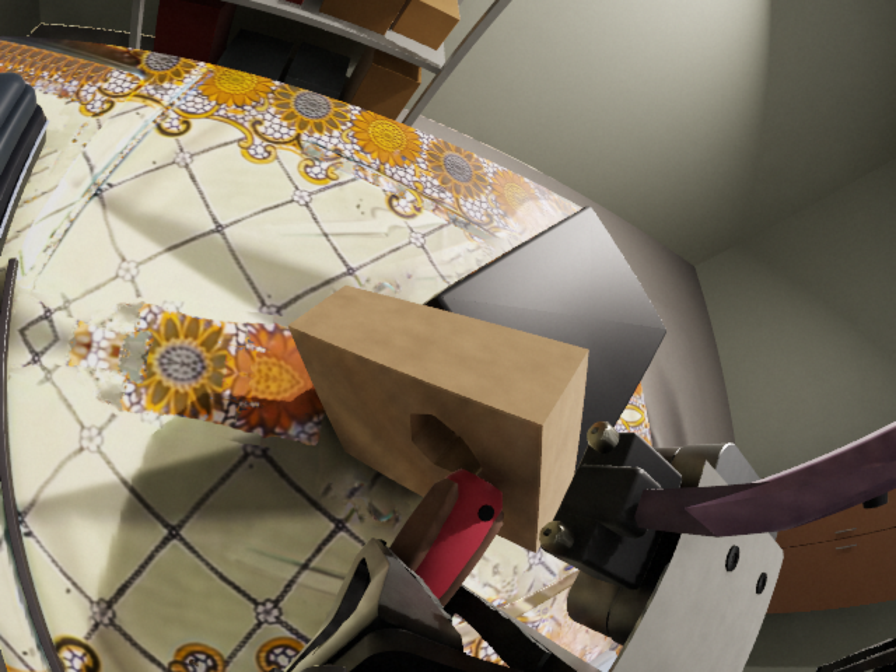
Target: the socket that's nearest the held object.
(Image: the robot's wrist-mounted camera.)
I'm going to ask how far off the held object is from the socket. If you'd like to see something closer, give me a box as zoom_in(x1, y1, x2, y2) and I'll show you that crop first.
zoom_in(360, 340, 670, 650)
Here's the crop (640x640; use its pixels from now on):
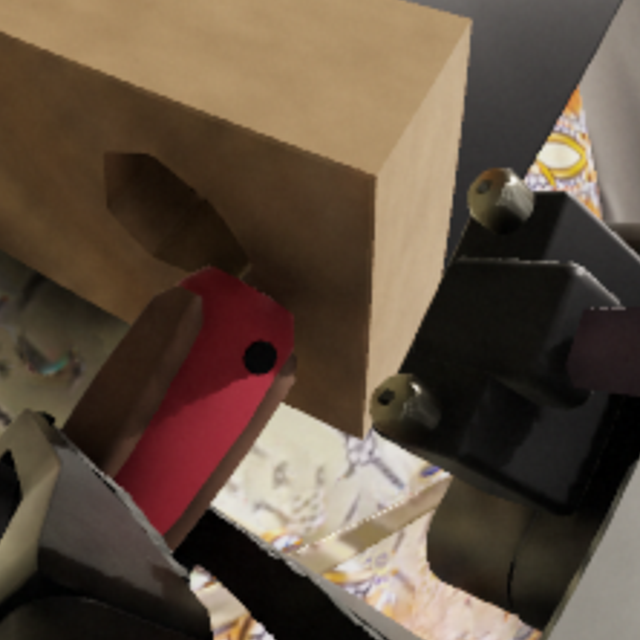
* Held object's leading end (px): (254, 287)
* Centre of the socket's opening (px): (169, 221)
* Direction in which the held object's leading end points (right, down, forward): [0.54, -0.78, 0.33]
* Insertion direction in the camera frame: [0.57, -0.55, 0.62]
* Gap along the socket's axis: 4 mm
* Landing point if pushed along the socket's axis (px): (265, 272)
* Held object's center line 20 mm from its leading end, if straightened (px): (190, 372)
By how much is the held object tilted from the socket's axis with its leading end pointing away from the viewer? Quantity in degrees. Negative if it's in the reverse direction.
-20
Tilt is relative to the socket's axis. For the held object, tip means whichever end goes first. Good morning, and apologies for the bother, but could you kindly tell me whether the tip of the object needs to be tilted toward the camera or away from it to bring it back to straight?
Away
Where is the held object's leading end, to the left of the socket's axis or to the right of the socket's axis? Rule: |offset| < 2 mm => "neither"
Right
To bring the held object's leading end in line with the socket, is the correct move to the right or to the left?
Left
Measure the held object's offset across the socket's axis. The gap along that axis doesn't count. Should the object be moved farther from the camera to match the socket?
Yes
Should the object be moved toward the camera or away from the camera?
away from the camera
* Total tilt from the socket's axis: 21 degrees
